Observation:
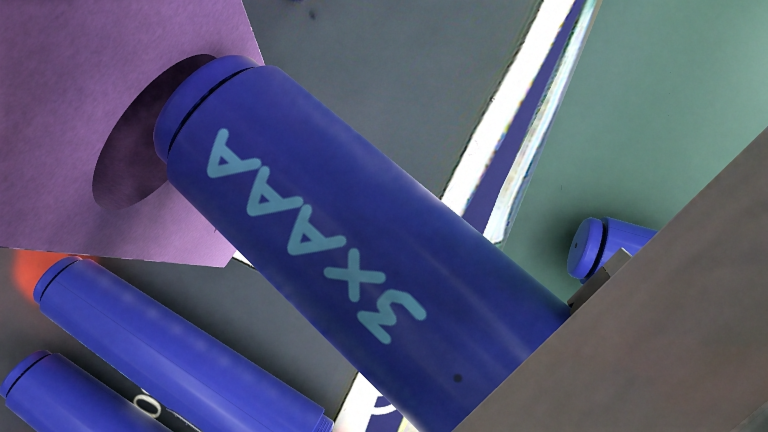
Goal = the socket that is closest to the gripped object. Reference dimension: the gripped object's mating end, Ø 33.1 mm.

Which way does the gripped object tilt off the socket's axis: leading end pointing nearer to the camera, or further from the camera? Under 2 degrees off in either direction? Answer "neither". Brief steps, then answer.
If it were straight, the gripped object would be seen about 68° from end-on
It's seen about 64° from end-on
Its tail end leans 68 - 64 = 4° nearer to the camera, so its leading end points further from the camera
Answer: further
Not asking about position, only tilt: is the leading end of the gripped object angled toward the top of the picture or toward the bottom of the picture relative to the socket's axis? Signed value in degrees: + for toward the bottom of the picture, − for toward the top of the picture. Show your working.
Leading end at [201, 102]
50 mm back along its center line: [381, 266]
If it were straight, that would be at [400, 241]
The difference has a component of 30.8 px toward the bottom of the picture
At about 4.96 px/mm, that's 30.8 / 4.96 = 6.2 mm
Its tail end leans asin(6.2 / 50) = 7° that way, so its leading end points toward the top of the picture
Answer: -7
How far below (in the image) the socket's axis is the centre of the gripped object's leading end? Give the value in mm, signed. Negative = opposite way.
-9.6
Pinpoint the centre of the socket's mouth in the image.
[164, 134]
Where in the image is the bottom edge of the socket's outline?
[108, 210]
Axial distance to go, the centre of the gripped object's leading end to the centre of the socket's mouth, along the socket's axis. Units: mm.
2.1 mm
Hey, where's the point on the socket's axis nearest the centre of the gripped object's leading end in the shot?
[173, 140]
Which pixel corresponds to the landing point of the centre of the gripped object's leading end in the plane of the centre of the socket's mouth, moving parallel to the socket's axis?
[192, 97]
